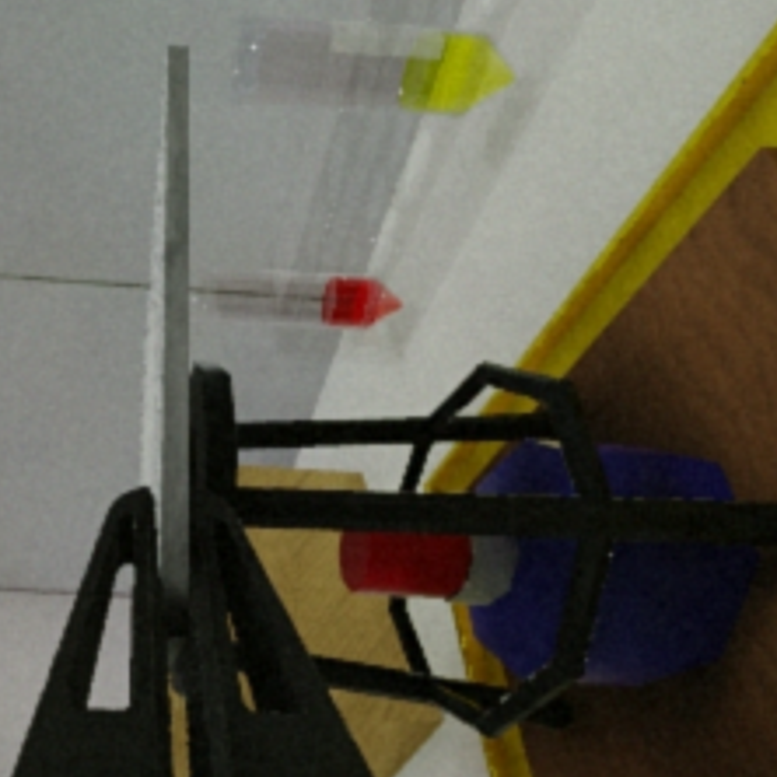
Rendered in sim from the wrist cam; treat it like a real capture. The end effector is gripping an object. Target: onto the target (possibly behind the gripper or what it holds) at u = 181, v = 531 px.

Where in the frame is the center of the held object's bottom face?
(163, 449)
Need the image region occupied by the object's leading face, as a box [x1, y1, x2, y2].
[148, 46, 188, 699]
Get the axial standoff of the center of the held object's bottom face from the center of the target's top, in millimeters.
7.1
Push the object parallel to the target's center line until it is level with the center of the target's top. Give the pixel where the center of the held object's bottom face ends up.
(189, 450)
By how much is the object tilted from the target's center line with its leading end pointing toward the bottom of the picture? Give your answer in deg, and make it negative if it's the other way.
-1
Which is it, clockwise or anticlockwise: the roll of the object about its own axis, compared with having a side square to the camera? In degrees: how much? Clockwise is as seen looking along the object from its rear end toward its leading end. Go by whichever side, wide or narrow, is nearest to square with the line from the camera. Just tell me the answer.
27° anticlockwise
